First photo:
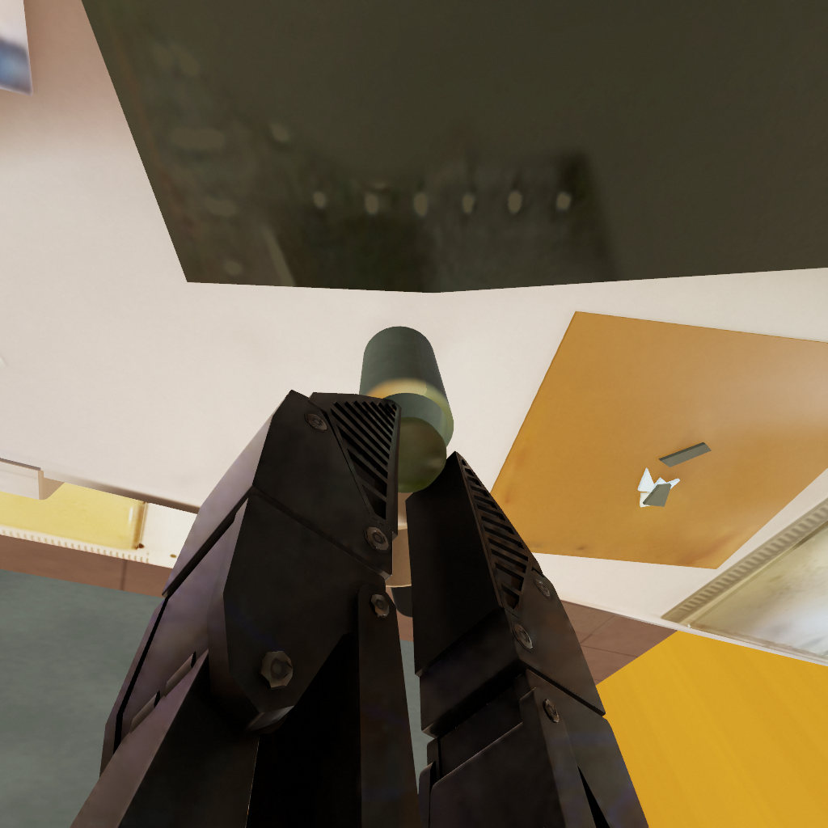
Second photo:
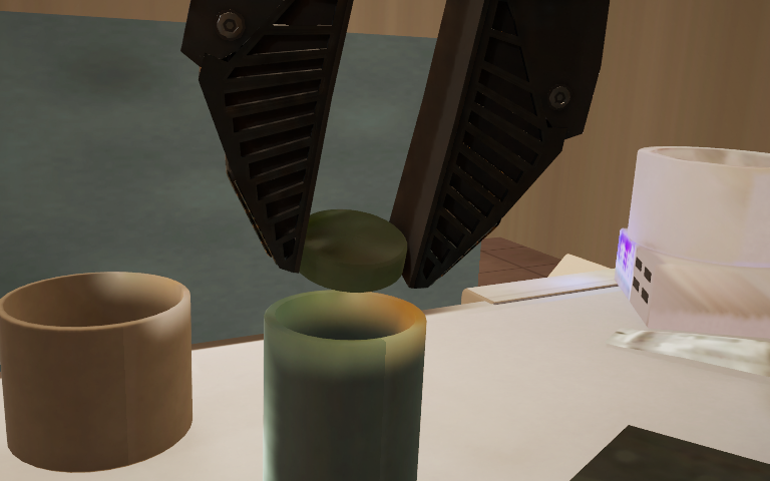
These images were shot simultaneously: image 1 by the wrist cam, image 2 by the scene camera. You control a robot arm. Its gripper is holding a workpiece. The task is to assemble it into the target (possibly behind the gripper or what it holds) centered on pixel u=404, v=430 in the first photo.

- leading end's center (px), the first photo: [406, 451]
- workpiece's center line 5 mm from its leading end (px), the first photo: [409, 457]
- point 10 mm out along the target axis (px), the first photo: [406, 446]
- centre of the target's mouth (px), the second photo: [345, 314]
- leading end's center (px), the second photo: [347, 261]
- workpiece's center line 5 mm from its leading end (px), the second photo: [350, 242]
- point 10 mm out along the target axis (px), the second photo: [347, 273]
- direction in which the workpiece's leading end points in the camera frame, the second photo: [-0.15, 0.86, 0.49]
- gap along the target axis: 12.8 mm
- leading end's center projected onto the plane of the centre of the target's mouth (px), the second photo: [345, 313]
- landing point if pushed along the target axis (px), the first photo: [404, 430]

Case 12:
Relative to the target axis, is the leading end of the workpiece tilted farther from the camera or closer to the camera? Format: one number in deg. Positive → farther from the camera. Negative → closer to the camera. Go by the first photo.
13.7

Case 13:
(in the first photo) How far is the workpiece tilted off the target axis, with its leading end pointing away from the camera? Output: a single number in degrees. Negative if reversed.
13.7

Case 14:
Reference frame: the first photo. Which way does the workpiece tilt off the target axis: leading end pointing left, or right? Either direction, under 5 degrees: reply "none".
left

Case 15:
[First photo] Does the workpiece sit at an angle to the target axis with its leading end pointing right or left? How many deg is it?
10.3 degrees left

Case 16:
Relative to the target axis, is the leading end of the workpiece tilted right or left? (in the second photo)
left

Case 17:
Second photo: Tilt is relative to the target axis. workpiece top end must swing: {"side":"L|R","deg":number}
{"side":"L","deg":5.4}
